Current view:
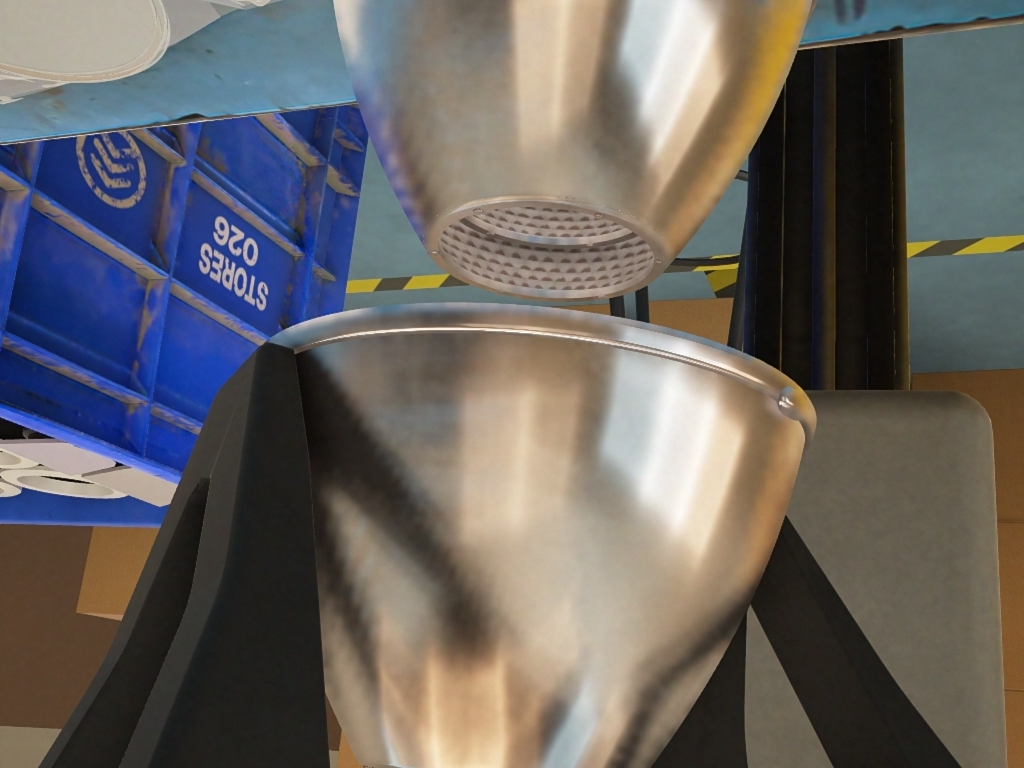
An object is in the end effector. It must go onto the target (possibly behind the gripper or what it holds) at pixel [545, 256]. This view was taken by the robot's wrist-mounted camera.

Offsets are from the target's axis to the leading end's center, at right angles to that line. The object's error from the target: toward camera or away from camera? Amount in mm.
Away from camera, 2.8 mm.
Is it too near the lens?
No
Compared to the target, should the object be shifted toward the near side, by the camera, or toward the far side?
Toward the near side, 2.8 mm.
